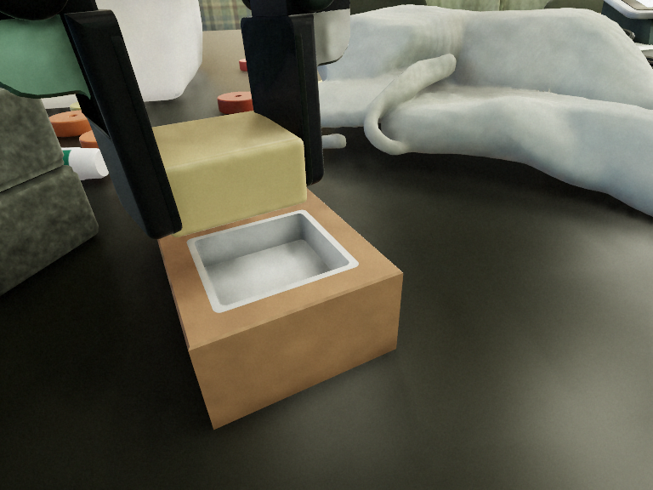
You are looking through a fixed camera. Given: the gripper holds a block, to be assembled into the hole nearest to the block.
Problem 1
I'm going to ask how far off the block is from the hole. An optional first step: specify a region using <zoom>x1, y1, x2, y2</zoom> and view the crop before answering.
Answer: <zoom>70, 10, 450, 390</zoom>
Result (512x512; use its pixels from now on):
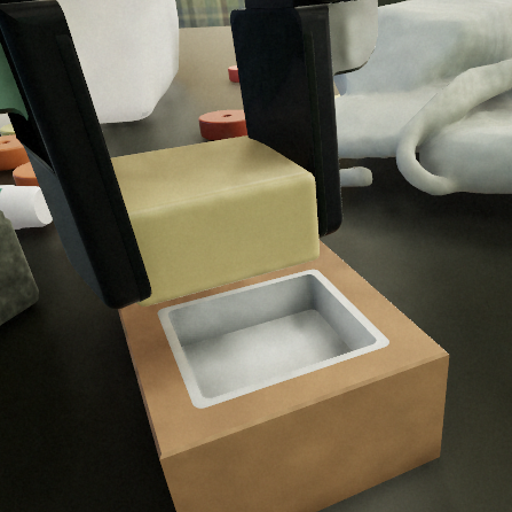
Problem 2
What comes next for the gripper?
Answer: Shift the block 8.2 mm to the right and 5.1 mm nearer to the camera. Then push it straight in.
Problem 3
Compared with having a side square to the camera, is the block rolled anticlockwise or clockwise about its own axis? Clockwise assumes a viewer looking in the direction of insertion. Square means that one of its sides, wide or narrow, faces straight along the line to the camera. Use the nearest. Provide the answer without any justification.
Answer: anticlockwise
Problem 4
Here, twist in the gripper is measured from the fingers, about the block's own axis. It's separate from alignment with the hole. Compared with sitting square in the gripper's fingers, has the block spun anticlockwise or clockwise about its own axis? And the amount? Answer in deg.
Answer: clockwise, 9.2 deg
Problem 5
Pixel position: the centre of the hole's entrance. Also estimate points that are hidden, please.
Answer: (267, 326)
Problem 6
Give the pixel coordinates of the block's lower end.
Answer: (210, 250)
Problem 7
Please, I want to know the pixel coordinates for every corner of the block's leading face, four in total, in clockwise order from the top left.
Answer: (109, 241), (261, 207), (323, 261), (138, 312)
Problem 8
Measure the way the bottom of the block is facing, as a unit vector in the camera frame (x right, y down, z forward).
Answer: [0.03, 0.83, 0.55]
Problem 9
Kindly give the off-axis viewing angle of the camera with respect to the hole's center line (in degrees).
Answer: 56.6 deg
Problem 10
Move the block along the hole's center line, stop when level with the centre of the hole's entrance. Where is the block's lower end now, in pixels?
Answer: (223, 319)
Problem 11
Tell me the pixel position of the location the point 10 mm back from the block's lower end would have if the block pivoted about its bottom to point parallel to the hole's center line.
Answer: (201, 199)
